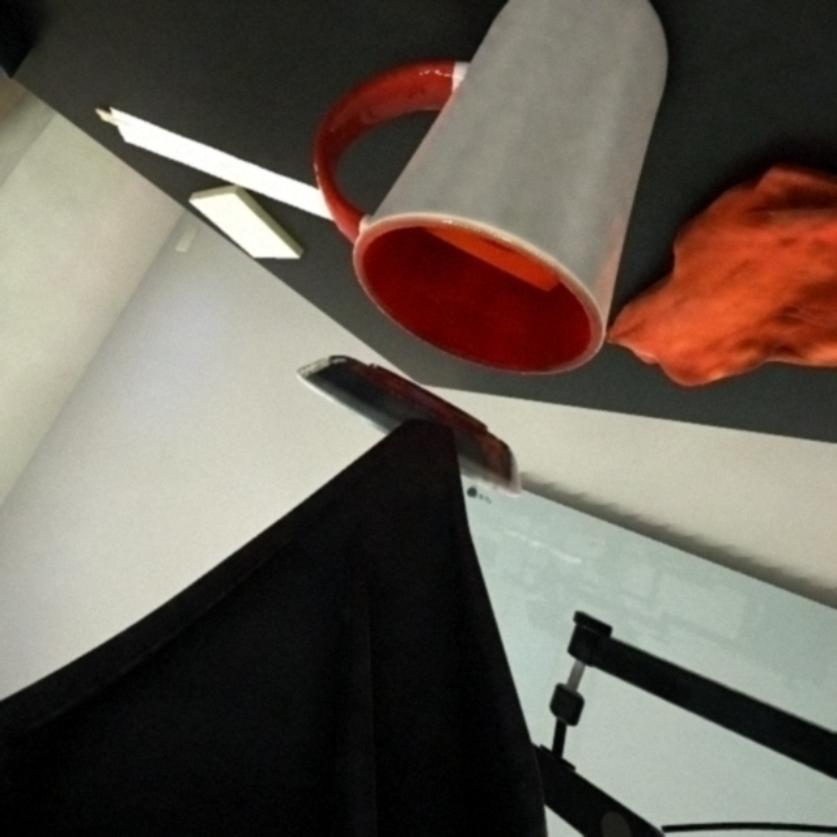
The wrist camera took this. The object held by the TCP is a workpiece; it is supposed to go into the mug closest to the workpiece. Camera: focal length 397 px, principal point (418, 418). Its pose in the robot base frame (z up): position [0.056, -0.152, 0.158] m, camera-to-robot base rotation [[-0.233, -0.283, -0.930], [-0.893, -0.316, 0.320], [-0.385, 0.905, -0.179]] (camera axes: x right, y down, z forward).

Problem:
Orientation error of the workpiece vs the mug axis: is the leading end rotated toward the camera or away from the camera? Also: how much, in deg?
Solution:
12 degrees toward

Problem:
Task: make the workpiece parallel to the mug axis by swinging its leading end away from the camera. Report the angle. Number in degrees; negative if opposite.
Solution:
12

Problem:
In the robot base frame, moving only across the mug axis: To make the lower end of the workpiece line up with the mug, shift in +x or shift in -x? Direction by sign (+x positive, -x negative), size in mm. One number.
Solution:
3

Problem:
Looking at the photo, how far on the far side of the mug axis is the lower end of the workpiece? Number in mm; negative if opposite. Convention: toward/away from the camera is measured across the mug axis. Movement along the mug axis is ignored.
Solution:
4

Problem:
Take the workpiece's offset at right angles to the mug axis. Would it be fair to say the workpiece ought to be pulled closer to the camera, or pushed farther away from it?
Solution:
pulled

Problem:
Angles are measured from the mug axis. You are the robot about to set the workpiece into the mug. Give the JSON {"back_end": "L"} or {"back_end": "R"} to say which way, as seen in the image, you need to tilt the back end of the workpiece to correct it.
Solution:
{"back_end": "R"}

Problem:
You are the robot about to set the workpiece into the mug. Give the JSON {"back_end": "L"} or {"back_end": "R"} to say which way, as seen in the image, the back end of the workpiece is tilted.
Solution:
{"back_end": "L"}

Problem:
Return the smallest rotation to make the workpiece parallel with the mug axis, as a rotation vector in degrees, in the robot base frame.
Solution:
[9, 9, 0]

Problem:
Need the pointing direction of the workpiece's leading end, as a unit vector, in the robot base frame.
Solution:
[0.16, -0.16, -0.97]

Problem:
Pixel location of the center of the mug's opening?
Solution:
(468, 315)

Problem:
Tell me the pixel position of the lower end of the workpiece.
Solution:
(429, 395)

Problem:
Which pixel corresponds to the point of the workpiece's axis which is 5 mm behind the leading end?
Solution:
(423, 407)

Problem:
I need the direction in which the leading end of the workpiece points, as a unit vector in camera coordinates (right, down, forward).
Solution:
[0.48, -0.87, -0.02]

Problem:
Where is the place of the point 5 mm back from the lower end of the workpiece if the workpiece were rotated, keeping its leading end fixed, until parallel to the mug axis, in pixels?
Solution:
(424, 408)

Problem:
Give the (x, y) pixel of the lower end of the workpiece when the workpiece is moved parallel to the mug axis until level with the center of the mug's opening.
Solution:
(462, 318)
